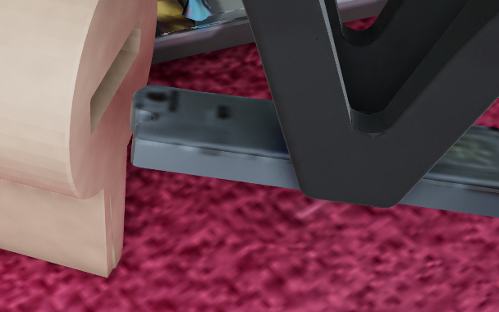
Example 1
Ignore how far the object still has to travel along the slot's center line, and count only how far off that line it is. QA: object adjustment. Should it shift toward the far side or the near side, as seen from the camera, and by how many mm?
Far side, 13.0 mm

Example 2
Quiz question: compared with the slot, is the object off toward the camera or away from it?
Toward it

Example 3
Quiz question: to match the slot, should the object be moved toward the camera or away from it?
Away from it

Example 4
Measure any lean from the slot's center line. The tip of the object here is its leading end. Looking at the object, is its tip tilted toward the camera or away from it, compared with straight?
toward

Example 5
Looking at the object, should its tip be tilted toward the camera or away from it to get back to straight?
away

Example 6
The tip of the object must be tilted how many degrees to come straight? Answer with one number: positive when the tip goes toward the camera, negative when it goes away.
-13°

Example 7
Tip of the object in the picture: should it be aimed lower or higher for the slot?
higher

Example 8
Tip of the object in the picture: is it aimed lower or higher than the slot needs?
lower

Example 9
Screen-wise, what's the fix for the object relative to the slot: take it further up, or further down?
Take it further up on the screen.
